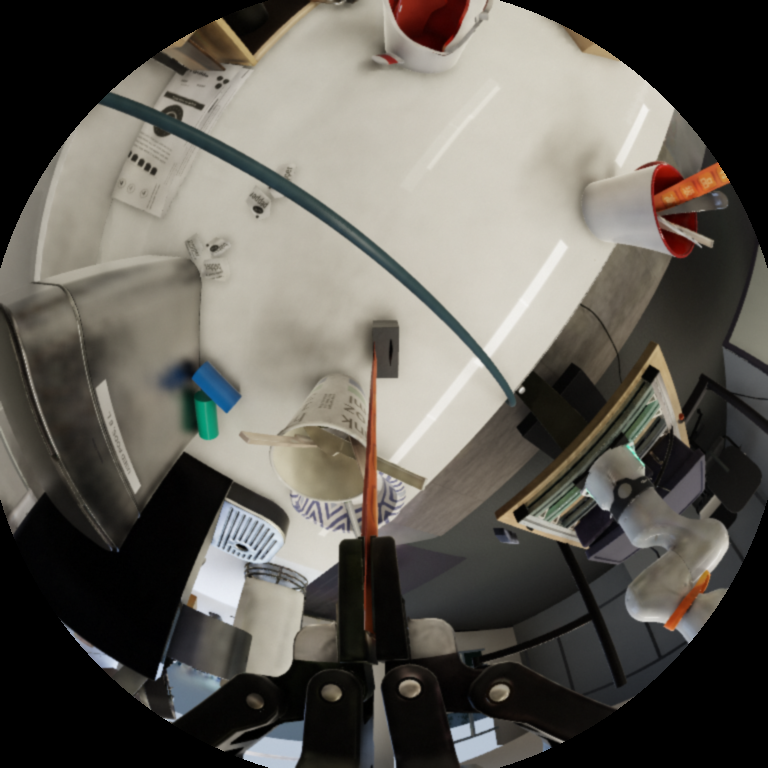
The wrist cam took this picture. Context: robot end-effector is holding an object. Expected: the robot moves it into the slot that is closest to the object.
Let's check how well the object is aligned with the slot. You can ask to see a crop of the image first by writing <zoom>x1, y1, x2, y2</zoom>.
<zoom>330, 320, 430, 420</zoom>
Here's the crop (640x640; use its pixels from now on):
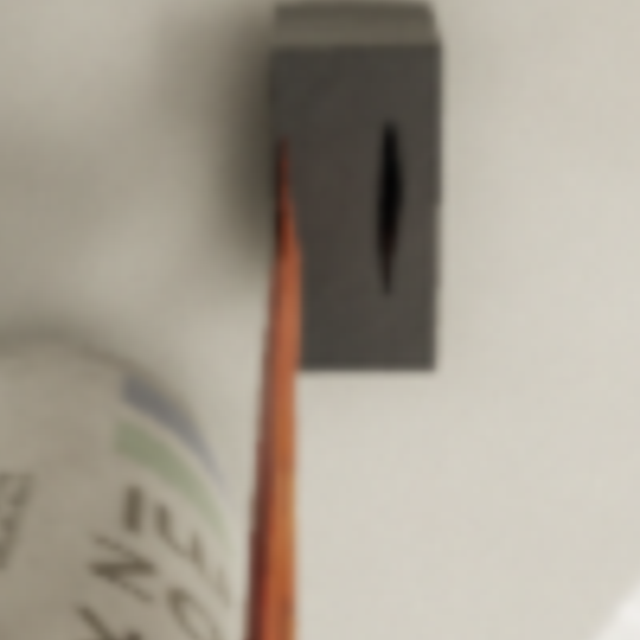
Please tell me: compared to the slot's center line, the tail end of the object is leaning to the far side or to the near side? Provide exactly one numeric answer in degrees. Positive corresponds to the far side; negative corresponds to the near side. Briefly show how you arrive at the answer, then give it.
Leading end at (286, 221)
50 mm back along its center line: (282, 356)
If it were straight, that would be at (282, 368)
The difference has a component of 11.1 px to the near side
At about 7.55 px/mm, that's 11.1 / 7.55 = 1.5 mm
Its tail end leans asin(1.5 / 50) = 2° that way, so its leading end points to the far side
Answer: -2
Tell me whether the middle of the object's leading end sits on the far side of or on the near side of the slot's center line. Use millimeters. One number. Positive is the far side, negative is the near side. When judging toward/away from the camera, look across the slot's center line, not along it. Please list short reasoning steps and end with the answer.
Leading end at (286, 221), slot at (390, 209)
Gap along the axis ≈ 1.7 mm
Pushed straight in, it lands at (286, 217)
Its miss has a component of 2.2 px to the far side
Scale that way ≈ 6.37 px/mm
Offset = 2.2 / 6.37 = 0.3 mm
Answer: 0.3
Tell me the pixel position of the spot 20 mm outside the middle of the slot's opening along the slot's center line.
(396, 260)
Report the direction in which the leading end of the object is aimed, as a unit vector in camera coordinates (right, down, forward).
[-0.02, -0.42, 0.91]
